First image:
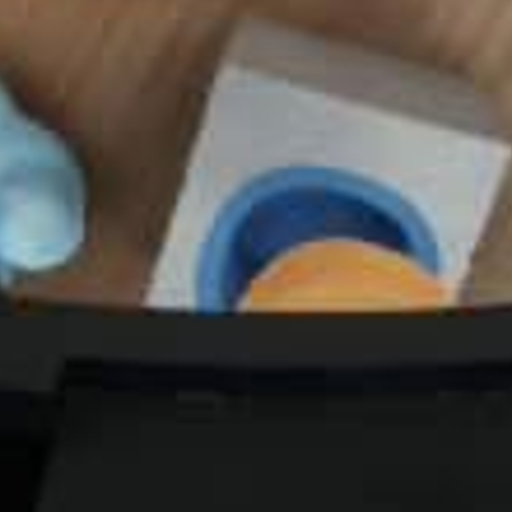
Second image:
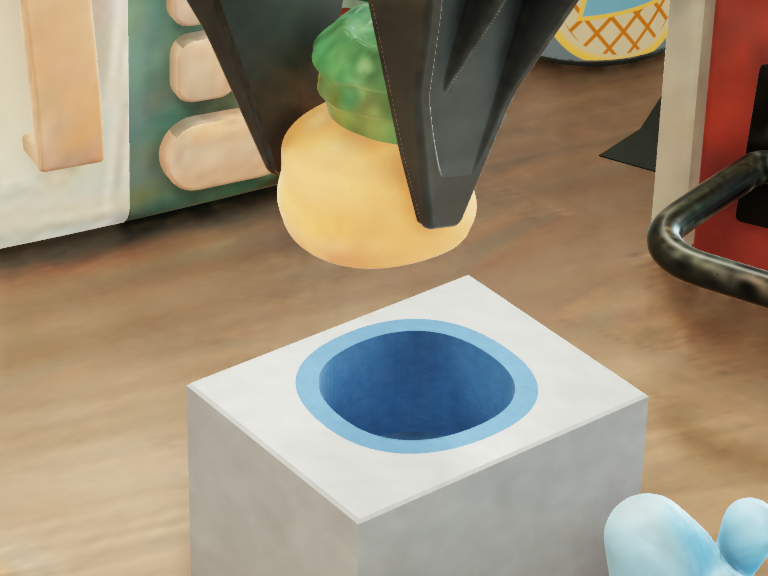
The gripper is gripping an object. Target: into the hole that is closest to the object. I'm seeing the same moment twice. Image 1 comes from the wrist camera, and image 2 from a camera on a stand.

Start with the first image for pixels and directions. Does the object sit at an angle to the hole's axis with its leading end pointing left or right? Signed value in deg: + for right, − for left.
1
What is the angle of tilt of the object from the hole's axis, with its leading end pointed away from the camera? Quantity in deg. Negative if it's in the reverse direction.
-1
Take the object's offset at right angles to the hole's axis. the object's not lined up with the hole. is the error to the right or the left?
to the right
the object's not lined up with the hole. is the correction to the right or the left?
to the left
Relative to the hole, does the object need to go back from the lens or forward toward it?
Back from the lens, 8.0 mm.
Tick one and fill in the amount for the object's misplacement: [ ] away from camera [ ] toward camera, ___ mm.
Toward camera, 8.0 mm
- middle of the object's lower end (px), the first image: (346, 337)
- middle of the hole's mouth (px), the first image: (316, 279)
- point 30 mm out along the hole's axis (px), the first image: (312, 349)
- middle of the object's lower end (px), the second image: (374, 223)
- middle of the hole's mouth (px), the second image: (416, 384)
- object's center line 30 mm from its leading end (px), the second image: (381, 87)
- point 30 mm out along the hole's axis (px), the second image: (419, 258)
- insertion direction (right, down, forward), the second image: [-0.02, 0.85, 0.52]
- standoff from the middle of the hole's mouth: 39.8 mm
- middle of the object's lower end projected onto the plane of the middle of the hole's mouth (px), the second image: (371, 391)
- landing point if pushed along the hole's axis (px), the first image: (346, 244)
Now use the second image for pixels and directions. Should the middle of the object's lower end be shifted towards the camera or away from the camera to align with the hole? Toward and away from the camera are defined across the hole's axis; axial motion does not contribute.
away
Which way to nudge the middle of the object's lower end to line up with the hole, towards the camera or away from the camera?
away
